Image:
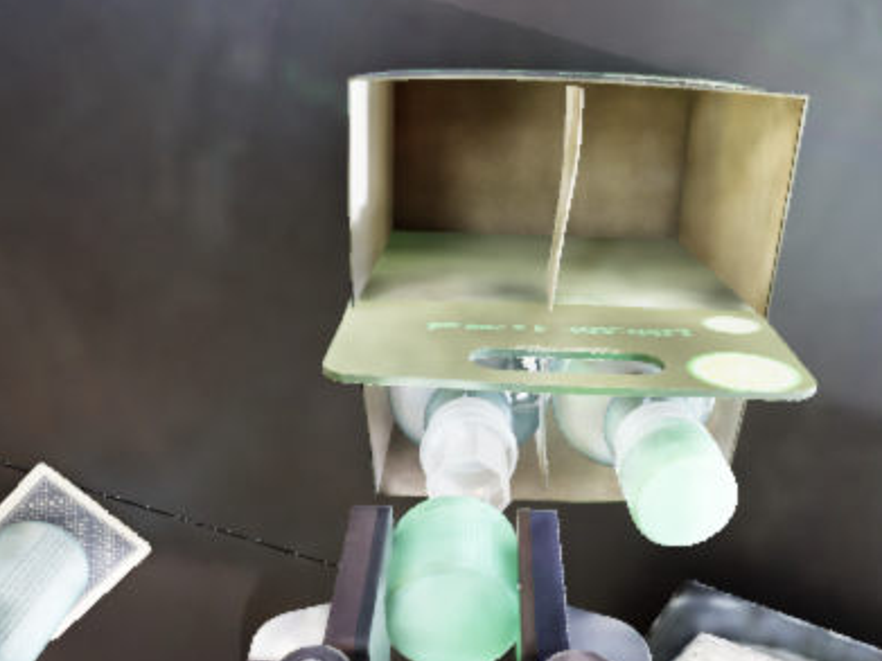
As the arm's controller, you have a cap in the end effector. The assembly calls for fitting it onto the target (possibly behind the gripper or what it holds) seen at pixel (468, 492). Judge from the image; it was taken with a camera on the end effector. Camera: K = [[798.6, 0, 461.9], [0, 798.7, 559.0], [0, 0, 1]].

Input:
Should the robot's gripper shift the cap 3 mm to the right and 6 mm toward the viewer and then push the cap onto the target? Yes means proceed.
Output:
No. That move goes the wrong way. Swing the cap's tail end 2.3° toward the viewer, pivoting on its leading end. Shift the cap 3 mm to the right and 6 mm away from the viewer. Then slide it straight on.
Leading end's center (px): (454, 548)
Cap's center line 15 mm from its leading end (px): (452, 595)
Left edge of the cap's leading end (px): (391, 547)
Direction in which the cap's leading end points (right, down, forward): [0.01, -0.58, 0.81]
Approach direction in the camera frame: [0.01, -0.55, 0.84]
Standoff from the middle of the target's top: 35 mm
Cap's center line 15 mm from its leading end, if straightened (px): (453, 593)
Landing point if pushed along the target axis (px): (456, 468)
